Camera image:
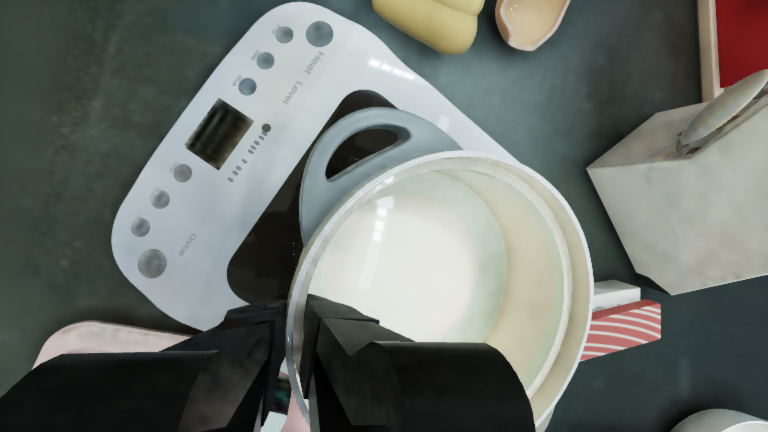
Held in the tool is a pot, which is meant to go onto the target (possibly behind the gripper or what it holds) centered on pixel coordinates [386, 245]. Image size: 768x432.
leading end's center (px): (403, 275)
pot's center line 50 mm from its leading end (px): (453, 316)
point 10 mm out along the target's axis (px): (391, 248)
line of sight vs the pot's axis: 27°
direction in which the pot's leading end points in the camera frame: [-0.30, -0.11, 0.95]
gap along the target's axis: 4.2 mm
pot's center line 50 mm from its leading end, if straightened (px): (446, 313)
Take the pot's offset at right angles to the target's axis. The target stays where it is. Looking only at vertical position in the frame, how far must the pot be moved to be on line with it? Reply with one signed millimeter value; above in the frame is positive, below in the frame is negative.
+14.9 mm
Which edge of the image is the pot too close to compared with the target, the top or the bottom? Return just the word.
bottom
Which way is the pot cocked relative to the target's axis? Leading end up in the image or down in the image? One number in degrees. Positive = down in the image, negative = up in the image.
-2
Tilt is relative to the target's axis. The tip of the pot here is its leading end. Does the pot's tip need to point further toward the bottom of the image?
Yes
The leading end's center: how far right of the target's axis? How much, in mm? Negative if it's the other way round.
+7.4
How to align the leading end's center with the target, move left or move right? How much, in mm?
left, 7.4 mm
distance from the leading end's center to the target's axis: 16.6 mm
